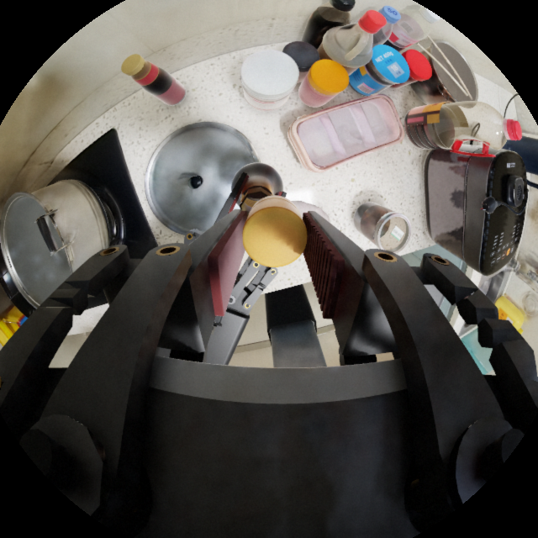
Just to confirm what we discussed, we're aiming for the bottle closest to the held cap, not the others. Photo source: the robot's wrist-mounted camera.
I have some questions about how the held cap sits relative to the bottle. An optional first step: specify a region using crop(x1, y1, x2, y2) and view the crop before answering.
crop(200, 150, 300, 250)
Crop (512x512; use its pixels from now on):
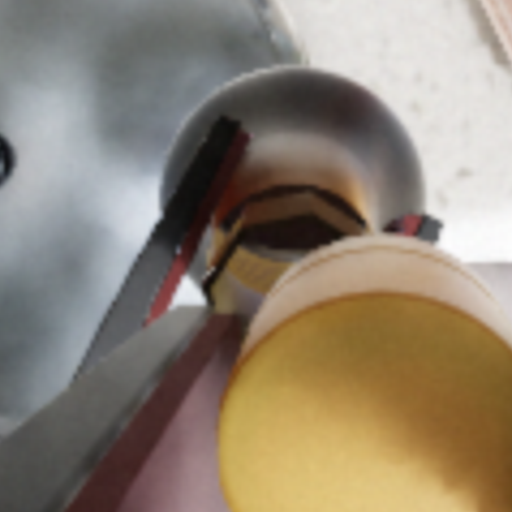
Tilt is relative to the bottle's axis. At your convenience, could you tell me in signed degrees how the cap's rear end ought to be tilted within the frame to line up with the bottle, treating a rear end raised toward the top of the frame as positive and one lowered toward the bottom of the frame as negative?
+3°
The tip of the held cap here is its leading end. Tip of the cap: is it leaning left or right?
Right.
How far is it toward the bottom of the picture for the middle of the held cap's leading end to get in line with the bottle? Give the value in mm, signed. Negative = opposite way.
-1.5
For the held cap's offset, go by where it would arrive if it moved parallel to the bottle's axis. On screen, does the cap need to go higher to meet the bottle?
Yes
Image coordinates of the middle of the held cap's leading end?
(381, 361)
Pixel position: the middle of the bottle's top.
(294, 302)
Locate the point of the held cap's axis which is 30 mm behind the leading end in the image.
(381, 452)
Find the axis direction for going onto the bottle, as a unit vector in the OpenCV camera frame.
[-0.06, -0.47, 0.88]
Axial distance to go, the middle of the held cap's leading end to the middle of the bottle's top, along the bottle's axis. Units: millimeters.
Can't tell exactly from nearly end-on: about 23 to 40 mm. A look from the side would help.
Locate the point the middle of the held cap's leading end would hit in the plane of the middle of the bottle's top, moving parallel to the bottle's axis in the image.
(364, 311)
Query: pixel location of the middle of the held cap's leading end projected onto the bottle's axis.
(295, 350)
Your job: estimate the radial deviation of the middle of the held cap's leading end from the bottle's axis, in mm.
10.8 mm
